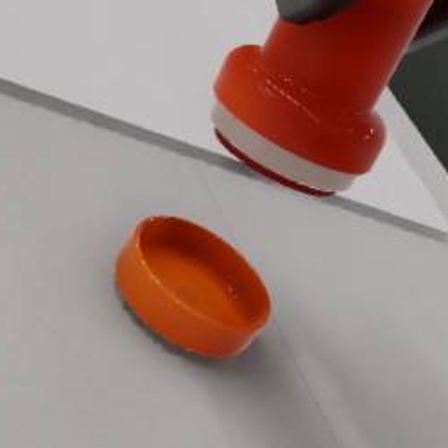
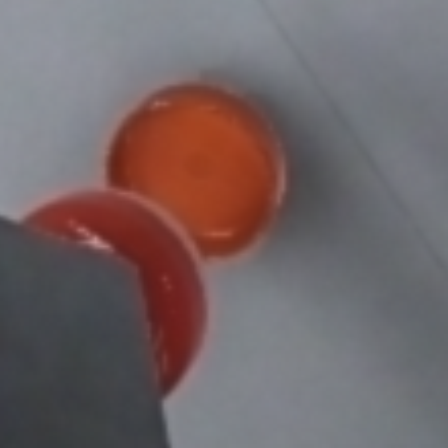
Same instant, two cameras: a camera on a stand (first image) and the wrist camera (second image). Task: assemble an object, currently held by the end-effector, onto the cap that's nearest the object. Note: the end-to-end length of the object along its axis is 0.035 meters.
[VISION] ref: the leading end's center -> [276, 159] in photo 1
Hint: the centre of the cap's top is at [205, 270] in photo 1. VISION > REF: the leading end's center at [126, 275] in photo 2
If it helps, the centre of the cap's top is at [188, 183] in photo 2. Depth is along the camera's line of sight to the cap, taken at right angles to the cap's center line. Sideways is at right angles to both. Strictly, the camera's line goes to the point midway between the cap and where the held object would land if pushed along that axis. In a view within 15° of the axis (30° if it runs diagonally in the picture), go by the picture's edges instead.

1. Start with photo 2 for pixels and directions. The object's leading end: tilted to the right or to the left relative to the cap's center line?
Right
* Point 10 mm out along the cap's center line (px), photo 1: [240, 225]
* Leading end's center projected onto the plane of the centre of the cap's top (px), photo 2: [175, 188]
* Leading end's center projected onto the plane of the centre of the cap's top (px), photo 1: [194, 266]

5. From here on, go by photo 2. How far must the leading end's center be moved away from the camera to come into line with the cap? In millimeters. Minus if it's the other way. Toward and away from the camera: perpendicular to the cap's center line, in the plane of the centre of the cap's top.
-2

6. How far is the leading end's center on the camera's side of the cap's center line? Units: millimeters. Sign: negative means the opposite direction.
-2
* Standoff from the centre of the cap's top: 23 mm

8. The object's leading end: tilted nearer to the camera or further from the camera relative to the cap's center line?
Further

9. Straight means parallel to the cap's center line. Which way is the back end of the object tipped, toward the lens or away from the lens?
Toward the lens

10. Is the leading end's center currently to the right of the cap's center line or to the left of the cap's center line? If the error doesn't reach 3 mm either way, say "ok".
ok

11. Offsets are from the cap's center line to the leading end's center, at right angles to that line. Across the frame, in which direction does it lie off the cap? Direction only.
left
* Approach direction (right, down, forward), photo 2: [0.24, -0.27, 0.93]

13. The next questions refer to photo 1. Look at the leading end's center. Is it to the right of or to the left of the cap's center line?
Left

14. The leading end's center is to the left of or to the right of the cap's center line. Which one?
Left

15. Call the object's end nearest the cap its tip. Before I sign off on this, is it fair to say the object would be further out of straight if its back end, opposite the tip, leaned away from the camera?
Yes

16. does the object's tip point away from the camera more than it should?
no
